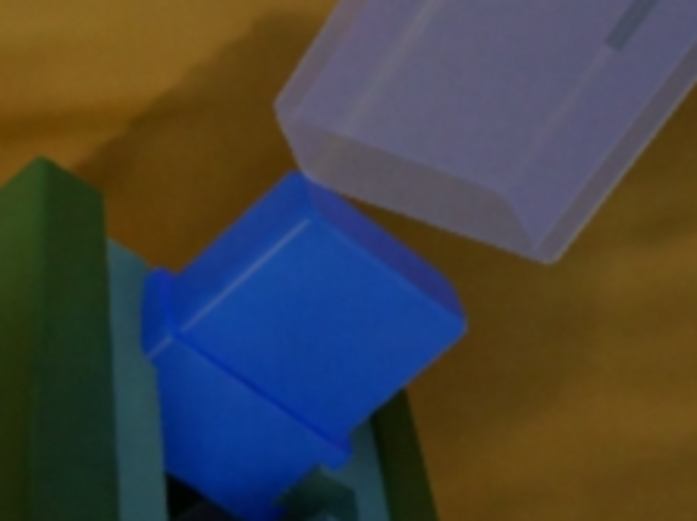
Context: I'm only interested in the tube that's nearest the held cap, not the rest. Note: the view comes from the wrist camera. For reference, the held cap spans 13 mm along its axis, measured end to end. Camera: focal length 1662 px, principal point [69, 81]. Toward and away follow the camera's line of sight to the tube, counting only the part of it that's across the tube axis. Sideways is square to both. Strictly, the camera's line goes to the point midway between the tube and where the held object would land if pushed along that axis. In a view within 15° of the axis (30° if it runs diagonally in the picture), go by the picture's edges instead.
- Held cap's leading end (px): [385, 246]
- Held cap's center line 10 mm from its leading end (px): [210, 401]
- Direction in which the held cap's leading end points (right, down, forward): [0.65, -0.67, -0.35]
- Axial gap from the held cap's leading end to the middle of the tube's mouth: 5 mm
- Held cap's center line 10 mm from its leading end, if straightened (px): [257, 424]
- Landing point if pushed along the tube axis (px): [460, 141]

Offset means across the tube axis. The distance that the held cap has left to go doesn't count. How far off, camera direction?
6 mm too far from the camera.

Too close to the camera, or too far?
Too far.

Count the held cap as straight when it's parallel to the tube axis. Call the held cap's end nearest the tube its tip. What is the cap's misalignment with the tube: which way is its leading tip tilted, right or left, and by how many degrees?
Right, 12 degrees

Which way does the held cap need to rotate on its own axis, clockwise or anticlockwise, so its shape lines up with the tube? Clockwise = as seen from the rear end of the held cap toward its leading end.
Clockwise

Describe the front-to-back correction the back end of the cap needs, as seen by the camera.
Leaning away from the camera

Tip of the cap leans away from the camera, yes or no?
Yes
